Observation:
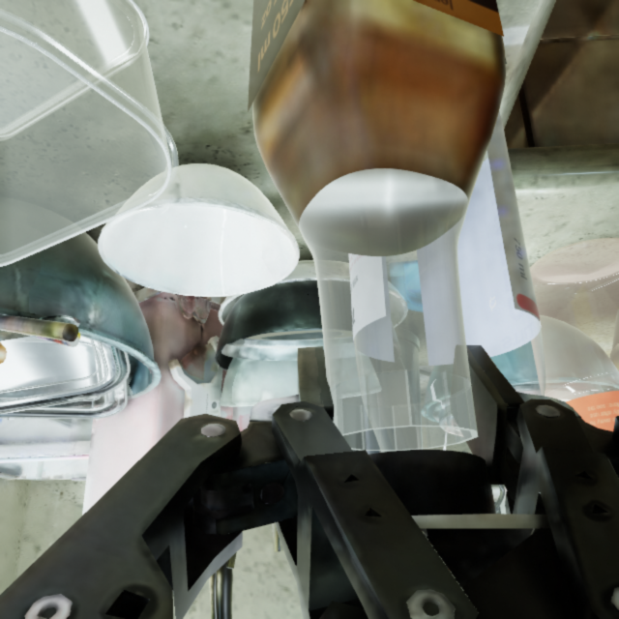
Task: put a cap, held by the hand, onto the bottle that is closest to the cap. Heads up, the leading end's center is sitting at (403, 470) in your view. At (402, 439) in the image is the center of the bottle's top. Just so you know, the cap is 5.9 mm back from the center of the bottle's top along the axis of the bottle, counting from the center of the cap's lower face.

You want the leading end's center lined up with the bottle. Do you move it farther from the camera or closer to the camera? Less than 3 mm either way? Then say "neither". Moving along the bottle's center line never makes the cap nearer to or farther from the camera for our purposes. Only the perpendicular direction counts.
closer
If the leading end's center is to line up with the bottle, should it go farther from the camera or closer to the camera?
closer
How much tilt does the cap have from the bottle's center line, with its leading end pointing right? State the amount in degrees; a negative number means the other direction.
-1
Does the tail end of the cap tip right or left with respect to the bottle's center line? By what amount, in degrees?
1° right
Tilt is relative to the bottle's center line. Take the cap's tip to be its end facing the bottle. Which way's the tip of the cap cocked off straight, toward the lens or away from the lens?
Away
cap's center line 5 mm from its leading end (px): (405, 490)
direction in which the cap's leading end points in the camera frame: [-0.03, -0.88, 0.47]
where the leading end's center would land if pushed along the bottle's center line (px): (401, 446)
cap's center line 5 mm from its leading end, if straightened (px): (405, 491)
